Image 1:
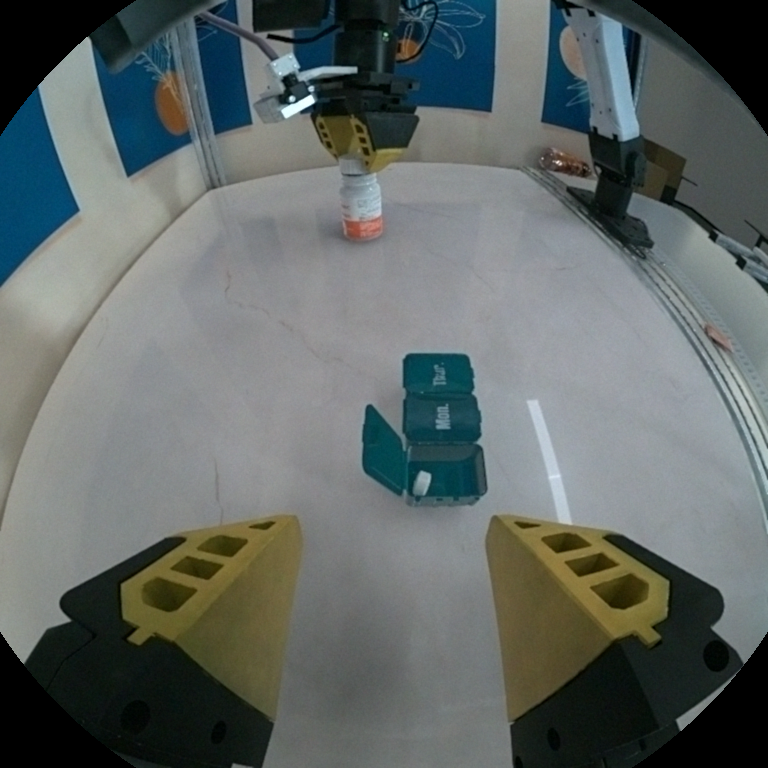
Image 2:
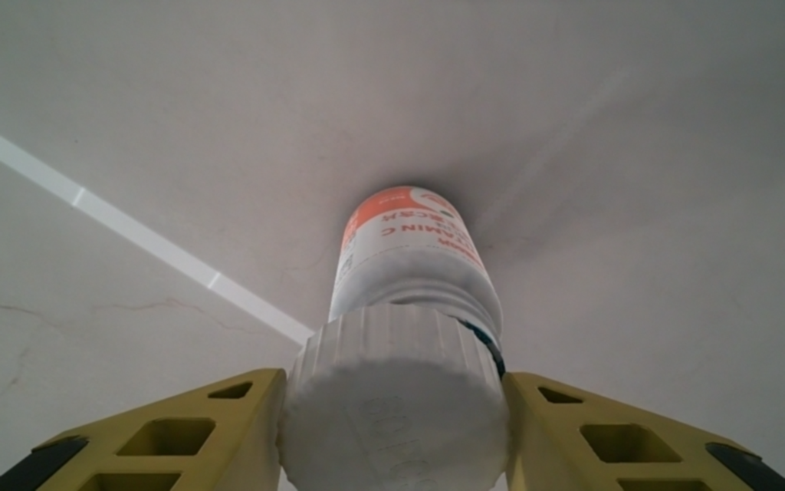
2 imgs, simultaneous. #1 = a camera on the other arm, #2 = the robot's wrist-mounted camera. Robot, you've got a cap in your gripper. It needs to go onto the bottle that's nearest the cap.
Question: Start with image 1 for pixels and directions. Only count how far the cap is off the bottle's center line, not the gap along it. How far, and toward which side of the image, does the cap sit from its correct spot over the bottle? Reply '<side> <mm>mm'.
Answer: right 2.3mm

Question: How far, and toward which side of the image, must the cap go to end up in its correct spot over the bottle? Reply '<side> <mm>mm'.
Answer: left 2.3mm

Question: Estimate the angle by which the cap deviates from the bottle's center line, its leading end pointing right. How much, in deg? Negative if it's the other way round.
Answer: -1

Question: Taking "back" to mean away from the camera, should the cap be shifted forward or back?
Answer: back

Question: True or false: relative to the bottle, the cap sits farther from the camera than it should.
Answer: False

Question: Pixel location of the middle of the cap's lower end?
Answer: [360, 169]

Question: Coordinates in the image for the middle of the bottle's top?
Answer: [358, 170]

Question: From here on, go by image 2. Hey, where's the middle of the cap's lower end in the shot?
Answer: [393, 391]

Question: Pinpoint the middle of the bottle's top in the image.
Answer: [423, 386]

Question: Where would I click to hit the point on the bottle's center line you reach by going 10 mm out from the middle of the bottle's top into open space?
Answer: [427, 421]

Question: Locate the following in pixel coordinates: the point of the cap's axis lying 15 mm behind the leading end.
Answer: [394, 451]

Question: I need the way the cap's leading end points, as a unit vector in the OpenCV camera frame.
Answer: [-0.02, -0.42, 0.91]

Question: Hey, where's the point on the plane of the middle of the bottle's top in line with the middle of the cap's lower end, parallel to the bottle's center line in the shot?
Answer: [393, 380]

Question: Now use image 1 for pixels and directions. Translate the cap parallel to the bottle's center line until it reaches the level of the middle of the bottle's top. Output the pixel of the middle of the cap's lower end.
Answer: [360, 172]
